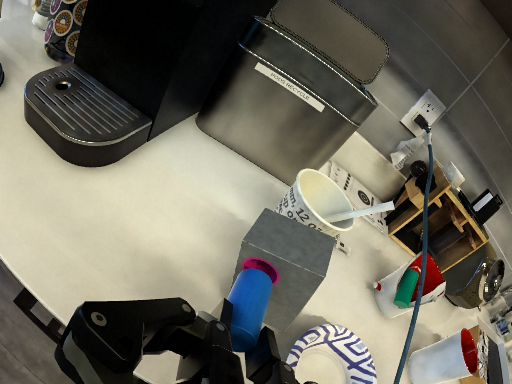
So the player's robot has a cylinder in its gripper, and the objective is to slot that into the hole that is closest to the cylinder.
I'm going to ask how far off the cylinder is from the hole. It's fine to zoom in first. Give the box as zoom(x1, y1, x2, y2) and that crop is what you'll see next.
zoom(190, 250, 310, 370)
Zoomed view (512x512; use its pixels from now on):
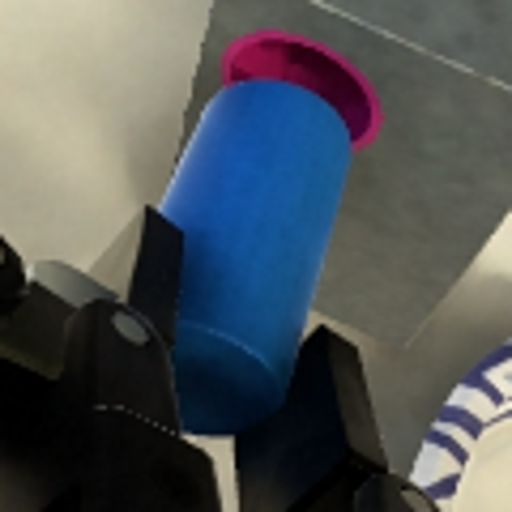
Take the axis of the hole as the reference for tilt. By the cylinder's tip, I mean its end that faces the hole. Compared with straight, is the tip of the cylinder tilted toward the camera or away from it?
The tip is tilted 14.3° away from the camera.
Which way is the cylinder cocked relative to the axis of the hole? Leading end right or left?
Left
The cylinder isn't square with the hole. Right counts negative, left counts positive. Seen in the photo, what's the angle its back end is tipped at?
-6.4°
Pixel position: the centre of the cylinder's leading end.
(276, 138)
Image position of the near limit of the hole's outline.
(323, 53)
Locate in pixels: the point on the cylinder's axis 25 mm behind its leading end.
(244, 226)
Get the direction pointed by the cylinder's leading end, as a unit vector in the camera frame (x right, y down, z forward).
[0.21, -0.32, 0.92]
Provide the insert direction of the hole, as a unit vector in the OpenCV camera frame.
[0.39, -0.47, 0.79]
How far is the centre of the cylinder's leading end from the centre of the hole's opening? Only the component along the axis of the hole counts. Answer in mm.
11.4 mm
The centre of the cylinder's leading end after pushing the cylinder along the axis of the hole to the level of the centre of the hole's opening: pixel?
(299, 97)
